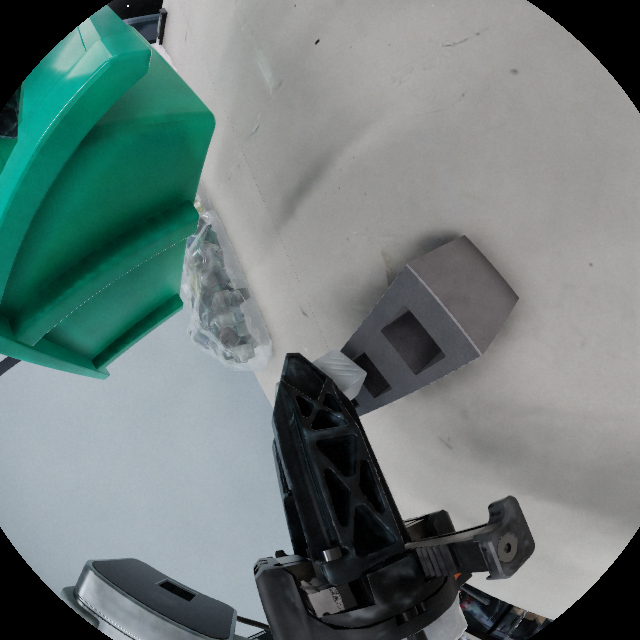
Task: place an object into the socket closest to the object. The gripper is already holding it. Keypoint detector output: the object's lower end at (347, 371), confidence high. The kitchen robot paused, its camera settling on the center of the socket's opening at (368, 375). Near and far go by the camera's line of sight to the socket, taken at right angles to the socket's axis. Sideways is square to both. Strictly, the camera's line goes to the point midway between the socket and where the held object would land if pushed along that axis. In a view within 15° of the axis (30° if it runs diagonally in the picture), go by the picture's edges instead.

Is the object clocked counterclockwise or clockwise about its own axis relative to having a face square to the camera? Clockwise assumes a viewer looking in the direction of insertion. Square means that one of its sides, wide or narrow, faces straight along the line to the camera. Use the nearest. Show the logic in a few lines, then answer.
Across its leading end, its midline runs from (332, 359) to (363, 384)
Square to the camera, that would run from (335, 354) to (359, 388)
So it's rolled about 23° counterclockwise
So: Counterclockwise
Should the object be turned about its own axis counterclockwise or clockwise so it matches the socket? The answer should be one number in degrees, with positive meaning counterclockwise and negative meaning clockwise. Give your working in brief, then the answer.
Across its leading end, its midline runs from (332, 359) to (363, 384)
Matched to the socket, that would run from (334, 355) to (360, 387)
So it's rolled about 20° counterclockwise
So: -20
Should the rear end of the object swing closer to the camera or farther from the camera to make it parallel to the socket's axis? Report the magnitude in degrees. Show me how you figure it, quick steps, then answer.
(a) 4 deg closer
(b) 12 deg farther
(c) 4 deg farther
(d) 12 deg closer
Leading end at (347, 371)
10 mm back along its center line: (332, 381)
If it were straight, that would be at (330, 382)
The difference has a component of 1.7 px closer to the camera
At about 0.87 px/mm, that's 1.7 / 0.87 = 2.0 mm
Its rear end leans asin(2.0 / 10) = 12° that way, so its leading end points farther from the camera
So: b
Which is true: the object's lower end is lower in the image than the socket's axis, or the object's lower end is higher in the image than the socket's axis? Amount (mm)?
7.3 mm higher
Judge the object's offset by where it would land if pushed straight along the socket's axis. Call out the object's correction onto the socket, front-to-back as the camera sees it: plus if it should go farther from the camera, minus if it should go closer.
-6.8 mm
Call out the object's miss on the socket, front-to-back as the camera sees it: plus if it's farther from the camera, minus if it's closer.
+6.8 mm
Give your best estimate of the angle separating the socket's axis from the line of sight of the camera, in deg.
60
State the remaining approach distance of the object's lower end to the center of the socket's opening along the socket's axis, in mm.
4.0 mm
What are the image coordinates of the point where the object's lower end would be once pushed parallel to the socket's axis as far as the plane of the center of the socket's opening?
(353, 367)
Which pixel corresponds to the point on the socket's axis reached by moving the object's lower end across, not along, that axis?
(362, 380)
